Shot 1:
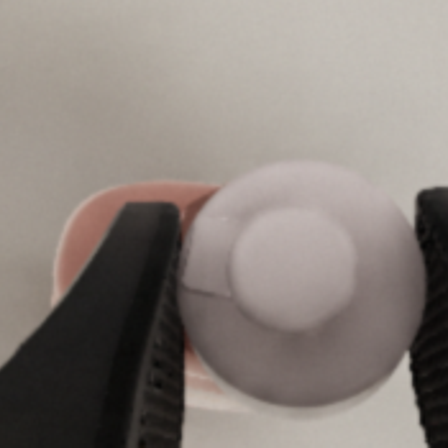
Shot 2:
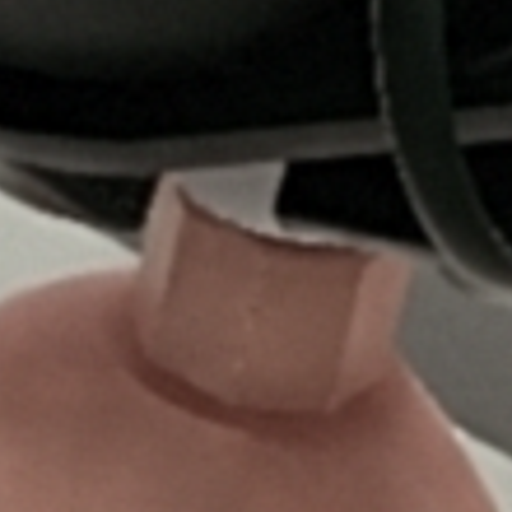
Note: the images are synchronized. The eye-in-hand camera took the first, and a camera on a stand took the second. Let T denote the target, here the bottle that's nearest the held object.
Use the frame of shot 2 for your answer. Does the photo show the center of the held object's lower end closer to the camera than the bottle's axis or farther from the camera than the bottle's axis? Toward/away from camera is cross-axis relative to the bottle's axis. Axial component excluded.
Closer

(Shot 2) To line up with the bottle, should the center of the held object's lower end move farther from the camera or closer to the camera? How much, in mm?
7.1 mm farther

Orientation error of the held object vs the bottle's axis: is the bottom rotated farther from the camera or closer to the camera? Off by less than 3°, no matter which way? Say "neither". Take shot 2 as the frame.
Closer

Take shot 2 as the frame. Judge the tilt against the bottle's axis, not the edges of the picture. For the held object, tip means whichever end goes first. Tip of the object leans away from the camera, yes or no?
No

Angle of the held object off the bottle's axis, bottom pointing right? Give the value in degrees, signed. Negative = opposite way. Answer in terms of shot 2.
+8

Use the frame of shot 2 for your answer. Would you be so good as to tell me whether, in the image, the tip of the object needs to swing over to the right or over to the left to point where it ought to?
It needs to swing 8° over to the left.

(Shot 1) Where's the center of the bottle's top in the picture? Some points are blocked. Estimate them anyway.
(255, 256)

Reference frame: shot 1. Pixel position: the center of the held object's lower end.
(299, 304)

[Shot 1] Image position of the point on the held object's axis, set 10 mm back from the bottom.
(300, 285)

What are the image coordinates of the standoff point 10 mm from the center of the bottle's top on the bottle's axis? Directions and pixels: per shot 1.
(268, 242)

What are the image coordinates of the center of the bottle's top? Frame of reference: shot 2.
(294, 191)

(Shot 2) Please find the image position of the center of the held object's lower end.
(333, 180)

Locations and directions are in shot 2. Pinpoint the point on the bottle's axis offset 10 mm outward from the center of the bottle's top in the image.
(322, 82)

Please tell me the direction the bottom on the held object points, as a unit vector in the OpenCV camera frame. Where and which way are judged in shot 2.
[-0.08, 0.91, 0.40]

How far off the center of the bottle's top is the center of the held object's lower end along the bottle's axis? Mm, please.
6.0 mm

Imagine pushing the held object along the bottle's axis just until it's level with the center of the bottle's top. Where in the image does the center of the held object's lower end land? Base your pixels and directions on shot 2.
(316, 247)

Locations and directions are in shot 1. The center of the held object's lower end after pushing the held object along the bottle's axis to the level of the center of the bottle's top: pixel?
(290, 310)

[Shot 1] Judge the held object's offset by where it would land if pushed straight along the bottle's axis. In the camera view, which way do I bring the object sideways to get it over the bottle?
To the left
